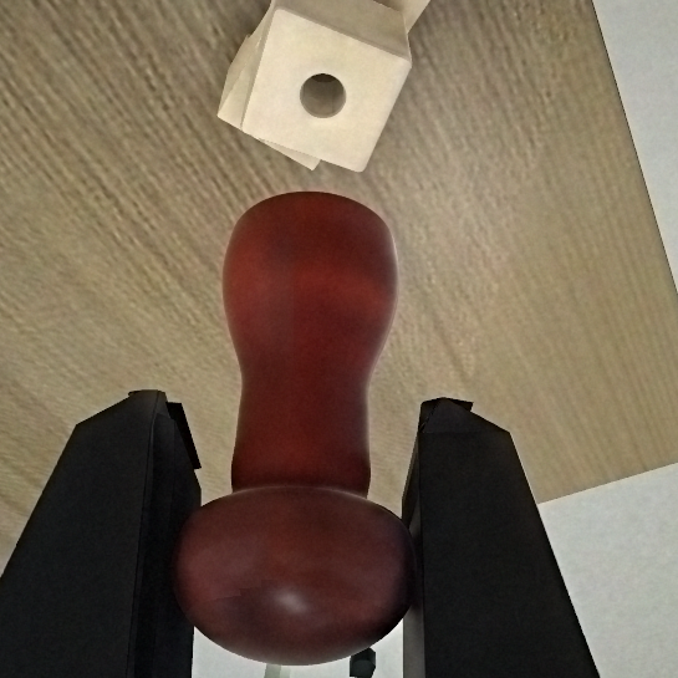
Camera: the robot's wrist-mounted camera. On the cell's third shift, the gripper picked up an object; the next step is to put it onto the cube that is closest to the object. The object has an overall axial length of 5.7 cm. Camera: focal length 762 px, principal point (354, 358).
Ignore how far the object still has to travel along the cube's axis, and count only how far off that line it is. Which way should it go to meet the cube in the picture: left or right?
Right
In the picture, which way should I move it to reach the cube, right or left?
right
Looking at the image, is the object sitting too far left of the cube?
Yes
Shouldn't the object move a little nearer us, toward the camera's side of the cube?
No
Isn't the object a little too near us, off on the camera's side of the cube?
Yes
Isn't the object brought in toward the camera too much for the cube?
Yes
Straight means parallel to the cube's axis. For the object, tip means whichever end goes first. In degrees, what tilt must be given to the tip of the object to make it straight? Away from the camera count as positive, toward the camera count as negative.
+16°
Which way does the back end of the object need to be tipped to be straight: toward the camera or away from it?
The back end needs to be tipped toward the camera.
